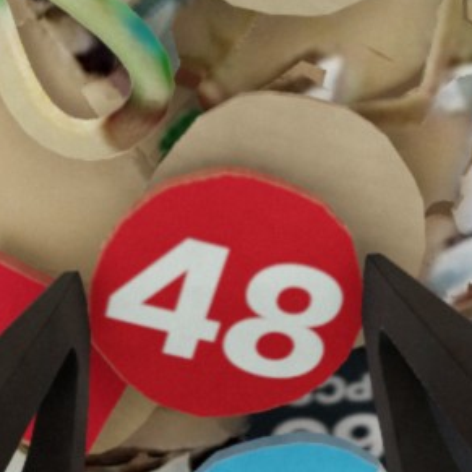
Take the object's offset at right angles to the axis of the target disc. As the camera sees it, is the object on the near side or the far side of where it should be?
the far side

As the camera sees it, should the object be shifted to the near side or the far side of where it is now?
the near side

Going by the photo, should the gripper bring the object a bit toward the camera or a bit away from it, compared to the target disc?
A bit toward the camera, 10 mm.

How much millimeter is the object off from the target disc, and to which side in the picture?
11 mm to the left

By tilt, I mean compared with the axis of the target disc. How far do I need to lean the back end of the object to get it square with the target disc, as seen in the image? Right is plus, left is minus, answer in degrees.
-6°

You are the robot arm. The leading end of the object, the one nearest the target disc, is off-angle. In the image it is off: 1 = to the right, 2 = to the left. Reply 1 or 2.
2

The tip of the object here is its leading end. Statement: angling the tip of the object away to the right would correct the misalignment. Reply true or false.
true
